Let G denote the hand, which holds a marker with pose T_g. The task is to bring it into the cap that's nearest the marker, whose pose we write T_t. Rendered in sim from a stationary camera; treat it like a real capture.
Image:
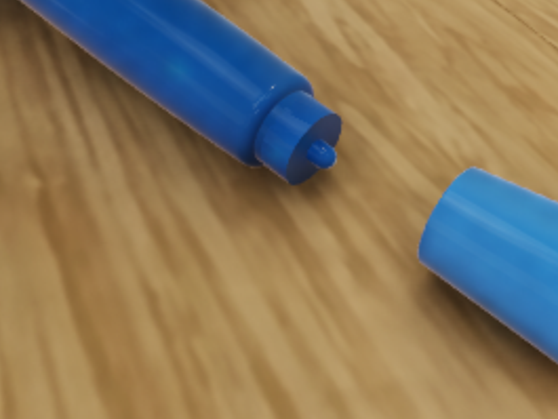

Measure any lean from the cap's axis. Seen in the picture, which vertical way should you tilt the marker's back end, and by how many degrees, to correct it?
Down, 5°
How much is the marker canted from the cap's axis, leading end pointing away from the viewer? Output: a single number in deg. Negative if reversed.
3
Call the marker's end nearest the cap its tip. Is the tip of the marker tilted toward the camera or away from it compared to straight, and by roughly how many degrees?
Away from the camera, 3°
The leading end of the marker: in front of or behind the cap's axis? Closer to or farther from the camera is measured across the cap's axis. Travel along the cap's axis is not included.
behind
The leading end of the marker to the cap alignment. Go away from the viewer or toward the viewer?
toward
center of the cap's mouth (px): (448,215)
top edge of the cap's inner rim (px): (473,171)
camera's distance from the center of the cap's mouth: 10.2 cm
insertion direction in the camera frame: [0.78, 0.46, -0.43]
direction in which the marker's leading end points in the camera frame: [0.75, 0.55, -0.37]
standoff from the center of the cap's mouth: 0.0193 m
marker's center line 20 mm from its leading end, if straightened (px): (232,104)
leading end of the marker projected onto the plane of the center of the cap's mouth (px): (447,229)
